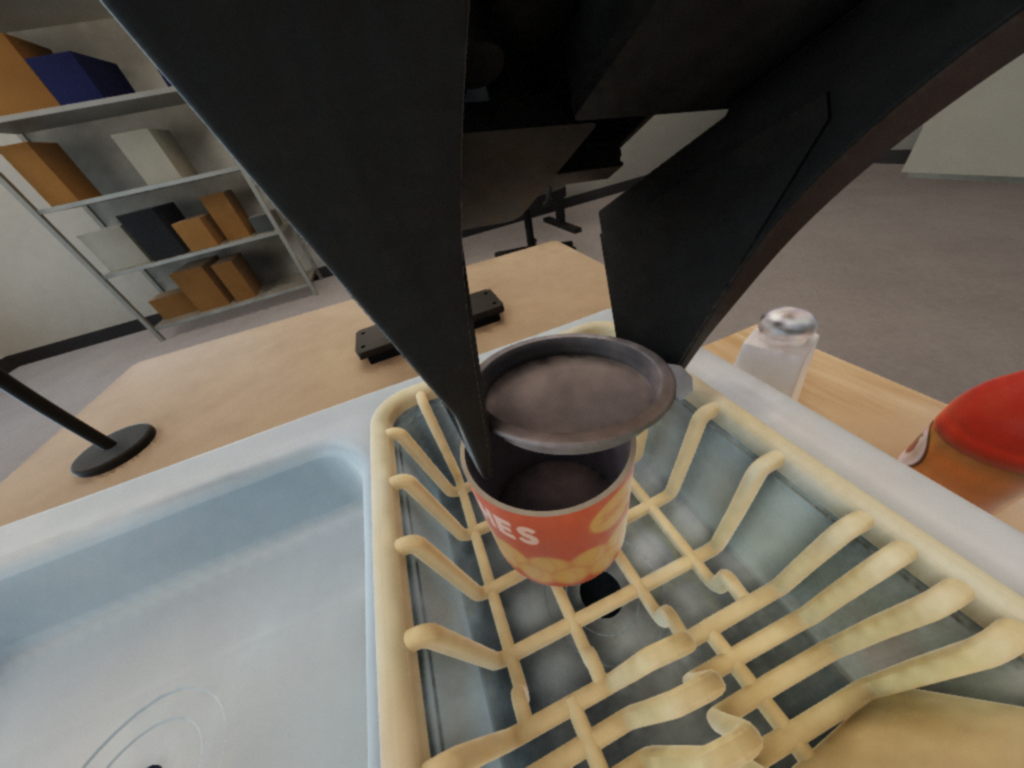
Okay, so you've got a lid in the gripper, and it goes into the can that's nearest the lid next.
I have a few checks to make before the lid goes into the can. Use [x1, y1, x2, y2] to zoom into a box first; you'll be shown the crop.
[410, 250, 790, 630]
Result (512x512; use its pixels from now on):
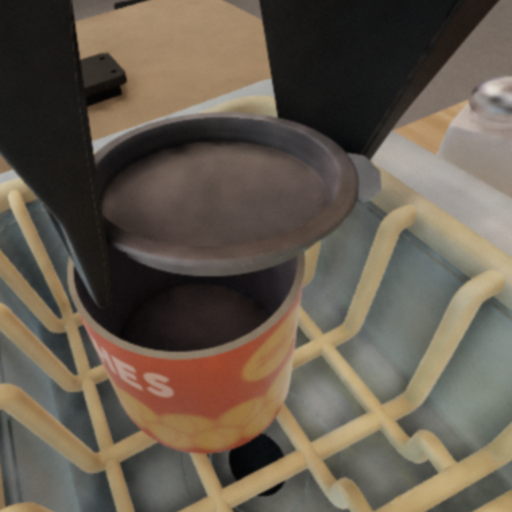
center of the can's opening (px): (181, 250)
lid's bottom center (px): (210, 195)
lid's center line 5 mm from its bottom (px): (209, 179)
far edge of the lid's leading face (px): (199, 143)
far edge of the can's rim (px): (174, 179)
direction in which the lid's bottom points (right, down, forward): [0.13, 0.84, 0.53]
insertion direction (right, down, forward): [0.17, 0.76, 0.63]
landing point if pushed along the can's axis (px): (213, 231)
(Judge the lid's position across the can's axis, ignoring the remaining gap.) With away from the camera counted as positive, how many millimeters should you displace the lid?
-5.4 mm
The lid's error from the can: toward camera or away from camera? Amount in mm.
Away from camera, 5.4 mm.
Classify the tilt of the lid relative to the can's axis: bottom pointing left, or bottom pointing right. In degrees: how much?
2.3° left
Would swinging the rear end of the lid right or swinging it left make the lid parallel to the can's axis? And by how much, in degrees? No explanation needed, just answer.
2.3° left
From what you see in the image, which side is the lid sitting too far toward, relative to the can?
The right
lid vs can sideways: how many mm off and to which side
9.2 mm, right
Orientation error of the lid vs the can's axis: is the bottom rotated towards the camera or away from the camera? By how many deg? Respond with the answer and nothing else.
7.4° towards
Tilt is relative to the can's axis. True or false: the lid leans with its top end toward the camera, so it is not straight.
False
